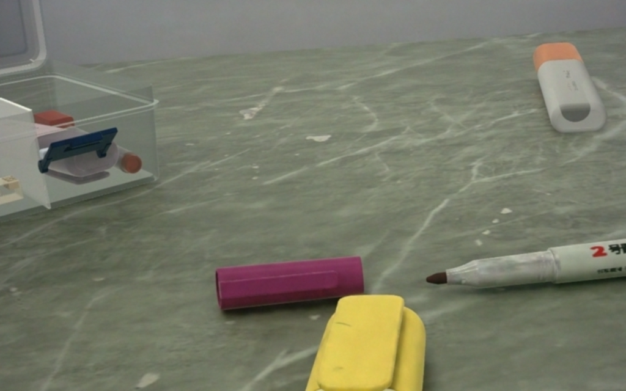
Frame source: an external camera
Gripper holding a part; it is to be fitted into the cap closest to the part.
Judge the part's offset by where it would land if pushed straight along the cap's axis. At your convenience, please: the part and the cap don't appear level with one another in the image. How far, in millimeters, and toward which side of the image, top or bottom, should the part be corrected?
Toward the top, 3 mm
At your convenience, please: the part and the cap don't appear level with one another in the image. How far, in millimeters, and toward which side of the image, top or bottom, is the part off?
Toward the bottom, 3 mm
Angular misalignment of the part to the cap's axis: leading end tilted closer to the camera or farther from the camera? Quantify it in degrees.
0°
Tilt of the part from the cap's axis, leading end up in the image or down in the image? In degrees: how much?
Down, 1°
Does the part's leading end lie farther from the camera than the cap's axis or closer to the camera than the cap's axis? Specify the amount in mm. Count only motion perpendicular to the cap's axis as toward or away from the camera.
Unclear from this view: somewhere between 13 mm closer and 6 mm farther. A closer look or another angle would help.
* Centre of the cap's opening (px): [362, 274]
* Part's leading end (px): [425, 279]
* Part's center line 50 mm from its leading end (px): [604, 259]
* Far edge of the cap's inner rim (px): [361, 275]
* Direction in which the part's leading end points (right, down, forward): [-0.99, 0.11, -0.01]
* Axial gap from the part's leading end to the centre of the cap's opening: 17 mm
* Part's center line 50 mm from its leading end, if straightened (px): [604, 262]
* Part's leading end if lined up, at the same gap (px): [422, 268]
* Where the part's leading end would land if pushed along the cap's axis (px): [364, 286]
